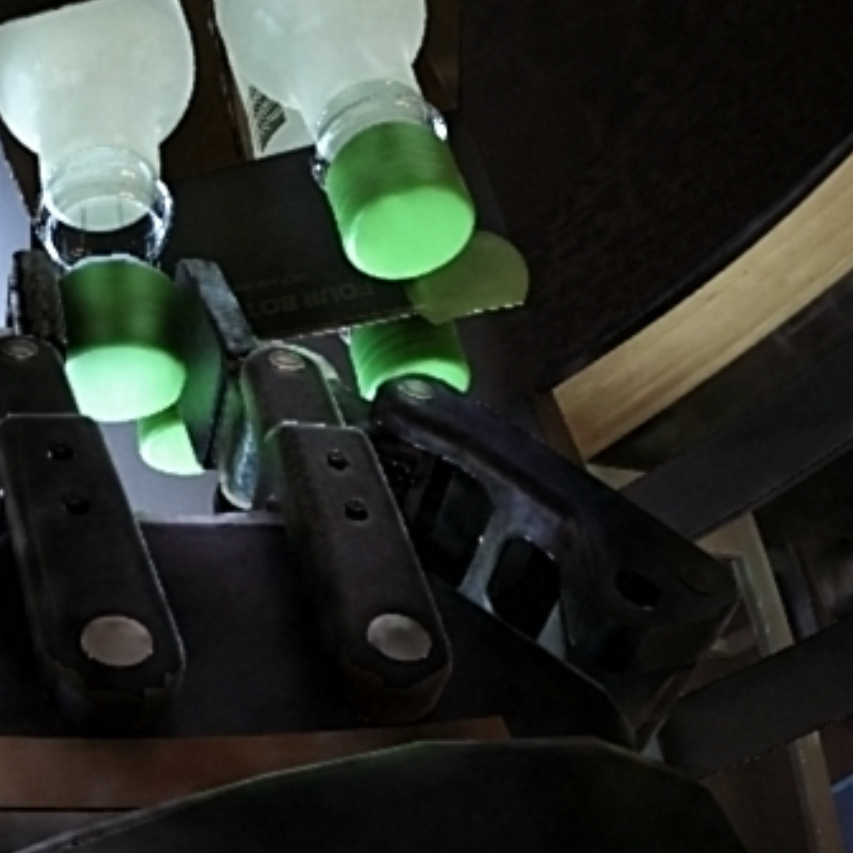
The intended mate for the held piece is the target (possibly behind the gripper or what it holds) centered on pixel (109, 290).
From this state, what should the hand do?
Shift the held piece 2.5 mm away from the camera. Then push it straight on.
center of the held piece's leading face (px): (111, 303)
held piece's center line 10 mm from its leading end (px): (114, 348)
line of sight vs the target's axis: 49°
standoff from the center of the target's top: 5.4 mm
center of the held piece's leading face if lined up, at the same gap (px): (111, 312)
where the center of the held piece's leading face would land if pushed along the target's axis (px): (109, 281)
